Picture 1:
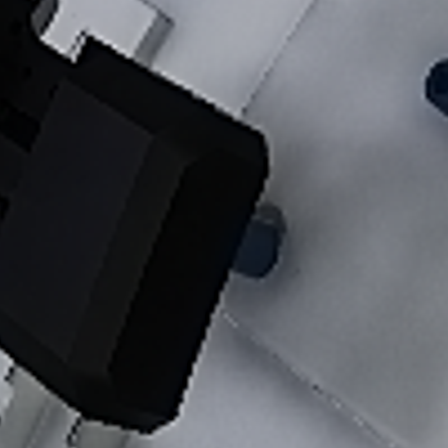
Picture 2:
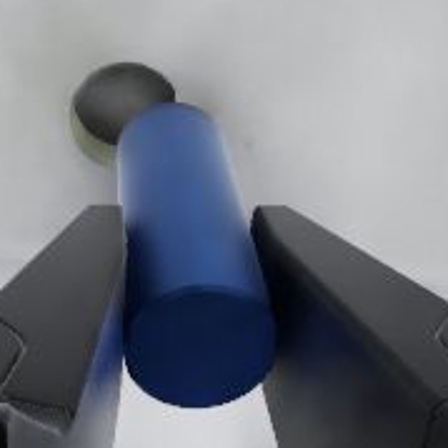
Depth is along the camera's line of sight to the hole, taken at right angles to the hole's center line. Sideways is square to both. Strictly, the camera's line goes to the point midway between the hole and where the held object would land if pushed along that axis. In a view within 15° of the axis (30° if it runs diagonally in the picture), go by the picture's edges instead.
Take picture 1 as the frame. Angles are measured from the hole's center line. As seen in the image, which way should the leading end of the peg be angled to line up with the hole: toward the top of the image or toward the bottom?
bottom

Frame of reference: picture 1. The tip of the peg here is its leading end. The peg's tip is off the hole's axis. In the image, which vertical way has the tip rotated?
Up

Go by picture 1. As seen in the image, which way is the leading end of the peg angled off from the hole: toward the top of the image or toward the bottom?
top

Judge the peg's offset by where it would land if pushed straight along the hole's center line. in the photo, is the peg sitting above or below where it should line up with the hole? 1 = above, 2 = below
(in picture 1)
2

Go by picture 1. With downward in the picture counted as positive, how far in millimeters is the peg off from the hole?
+3.8 mm

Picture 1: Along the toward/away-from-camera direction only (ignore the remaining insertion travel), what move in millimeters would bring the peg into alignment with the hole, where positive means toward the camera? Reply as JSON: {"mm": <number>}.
{"mm": -6.6}

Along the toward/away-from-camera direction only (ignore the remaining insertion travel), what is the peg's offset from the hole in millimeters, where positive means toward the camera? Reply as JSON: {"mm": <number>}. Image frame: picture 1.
{"mm": 6.6}
